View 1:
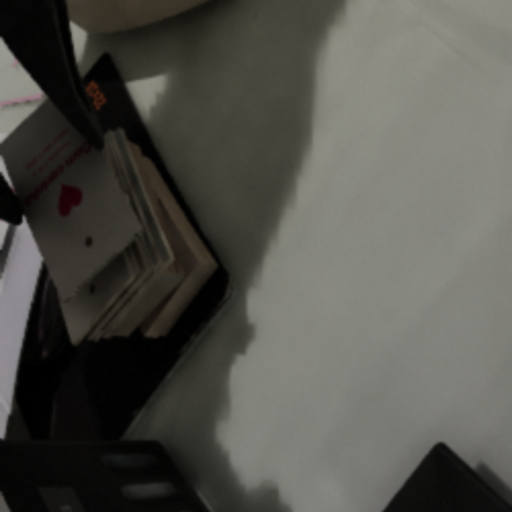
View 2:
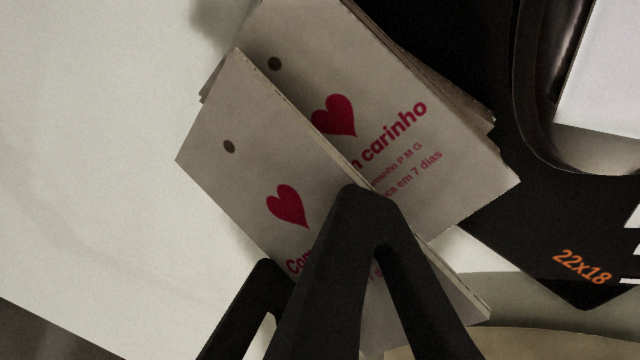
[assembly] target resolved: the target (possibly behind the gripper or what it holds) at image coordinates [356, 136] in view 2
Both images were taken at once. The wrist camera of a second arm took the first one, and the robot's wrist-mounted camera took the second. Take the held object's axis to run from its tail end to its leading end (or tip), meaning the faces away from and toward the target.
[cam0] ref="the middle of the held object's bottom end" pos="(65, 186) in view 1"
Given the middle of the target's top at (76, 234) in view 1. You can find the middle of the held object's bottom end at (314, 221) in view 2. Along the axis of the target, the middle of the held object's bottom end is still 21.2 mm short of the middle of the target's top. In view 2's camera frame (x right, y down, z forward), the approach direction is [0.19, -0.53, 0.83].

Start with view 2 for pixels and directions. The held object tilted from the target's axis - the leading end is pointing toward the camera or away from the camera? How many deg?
6 degrees toward
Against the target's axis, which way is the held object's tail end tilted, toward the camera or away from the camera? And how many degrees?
6 degrees away
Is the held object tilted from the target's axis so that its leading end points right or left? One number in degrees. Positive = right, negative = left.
18
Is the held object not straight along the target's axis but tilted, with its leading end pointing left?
No
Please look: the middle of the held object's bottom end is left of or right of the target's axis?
Left
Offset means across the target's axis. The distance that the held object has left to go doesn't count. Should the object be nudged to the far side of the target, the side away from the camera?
No
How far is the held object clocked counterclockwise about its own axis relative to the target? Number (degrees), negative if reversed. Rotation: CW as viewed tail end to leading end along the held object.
3
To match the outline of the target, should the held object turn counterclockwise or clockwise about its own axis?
Clockwise
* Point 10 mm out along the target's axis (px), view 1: (61, 229)
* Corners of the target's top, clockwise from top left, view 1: (88, 133), (131, 276), (71, 346), (33, 200)
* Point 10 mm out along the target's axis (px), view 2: (352, 152)
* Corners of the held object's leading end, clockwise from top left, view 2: (237, 46), (492, 310), (370, 349), (180, 155)
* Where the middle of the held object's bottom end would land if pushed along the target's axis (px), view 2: (326, 182)
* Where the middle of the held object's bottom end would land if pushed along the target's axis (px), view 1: (97, 200)
